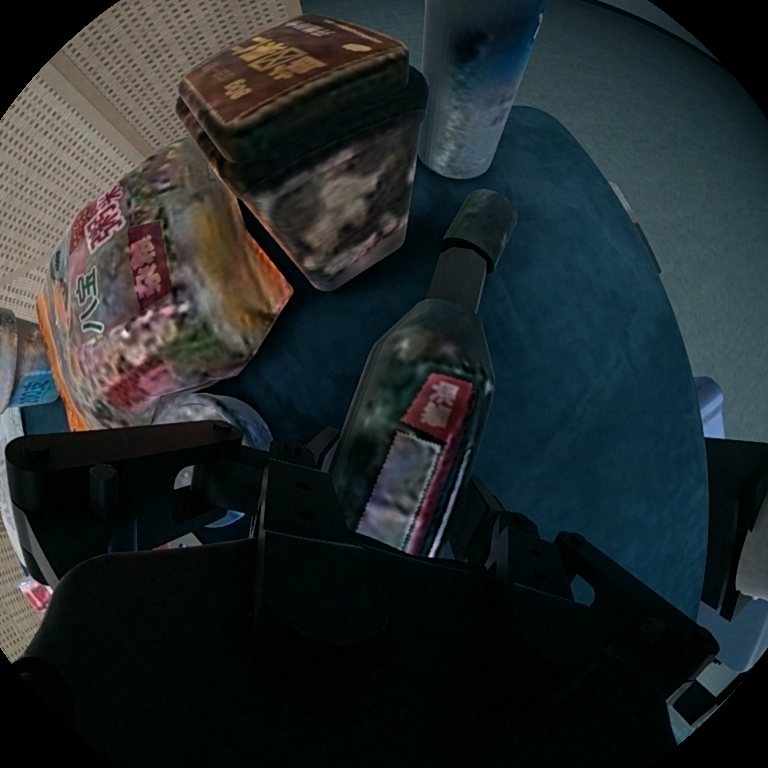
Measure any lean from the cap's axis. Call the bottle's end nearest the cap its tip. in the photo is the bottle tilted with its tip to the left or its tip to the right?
left
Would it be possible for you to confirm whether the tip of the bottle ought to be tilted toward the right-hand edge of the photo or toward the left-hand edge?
It ought to be tilted toward the right-hand edge.
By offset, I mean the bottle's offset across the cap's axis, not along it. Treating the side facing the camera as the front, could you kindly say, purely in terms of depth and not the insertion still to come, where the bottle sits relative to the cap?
In front of it
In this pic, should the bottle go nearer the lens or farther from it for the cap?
Farther
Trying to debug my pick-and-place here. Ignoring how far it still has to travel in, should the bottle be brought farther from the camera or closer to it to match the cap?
Farther
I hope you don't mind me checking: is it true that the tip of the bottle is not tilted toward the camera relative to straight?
Yes
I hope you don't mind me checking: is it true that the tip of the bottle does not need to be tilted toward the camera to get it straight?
No
